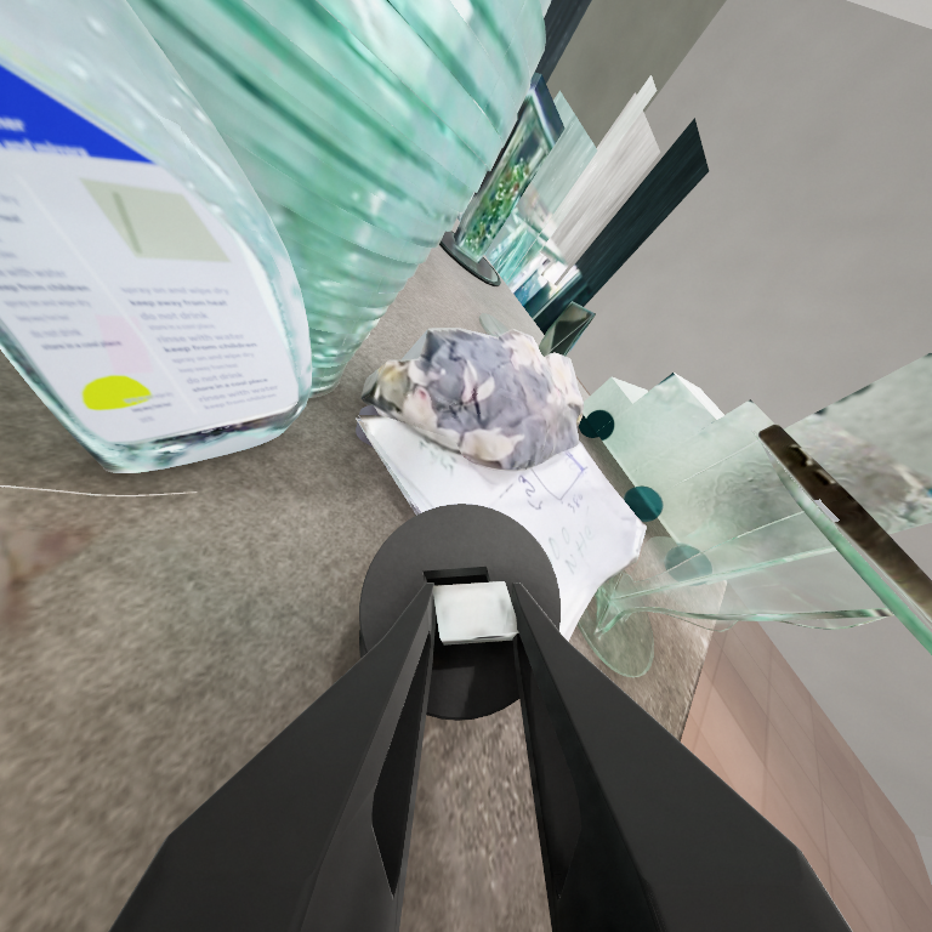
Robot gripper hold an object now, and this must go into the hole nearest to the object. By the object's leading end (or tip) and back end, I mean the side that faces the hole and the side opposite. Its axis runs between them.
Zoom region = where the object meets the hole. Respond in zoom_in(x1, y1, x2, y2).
zoom_in(390, 500, 580, 690)
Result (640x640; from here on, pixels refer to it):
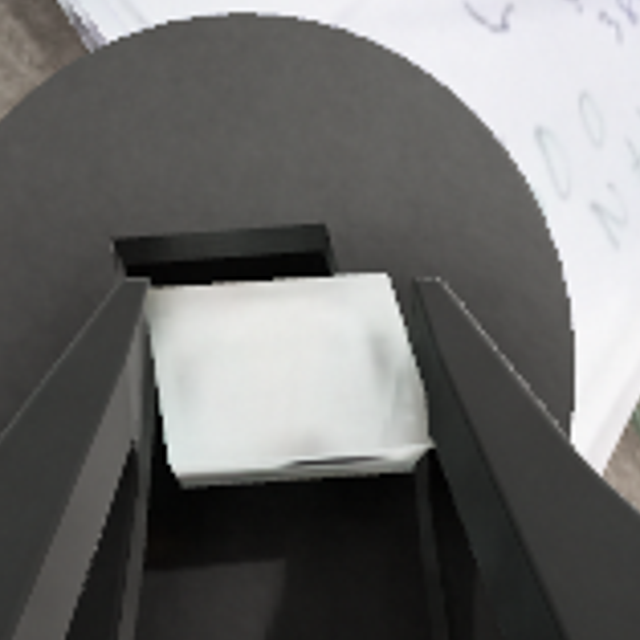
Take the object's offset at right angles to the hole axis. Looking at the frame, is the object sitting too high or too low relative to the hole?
Too low
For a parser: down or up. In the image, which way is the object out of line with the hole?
down
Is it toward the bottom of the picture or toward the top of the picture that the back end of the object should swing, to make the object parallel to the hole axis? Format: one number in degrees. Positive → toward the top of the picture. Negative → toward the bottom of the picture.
-1
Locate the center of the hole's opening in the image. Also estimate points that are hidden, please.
(234, 304)
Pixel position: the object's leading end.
(284, 398)
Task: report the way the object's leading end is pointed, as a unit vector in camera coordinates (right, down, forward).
[0.01, 0.60, 0.80]
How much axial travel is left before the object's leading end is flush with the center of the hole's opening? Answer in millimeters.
Hard to tell from nearly end-on: roughly 0 to 7 mm. A side view would help.
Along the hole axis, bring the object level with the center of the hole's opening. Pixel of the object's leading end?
(284, 399)
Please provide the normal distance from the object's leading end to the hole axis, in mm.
11.4 mm
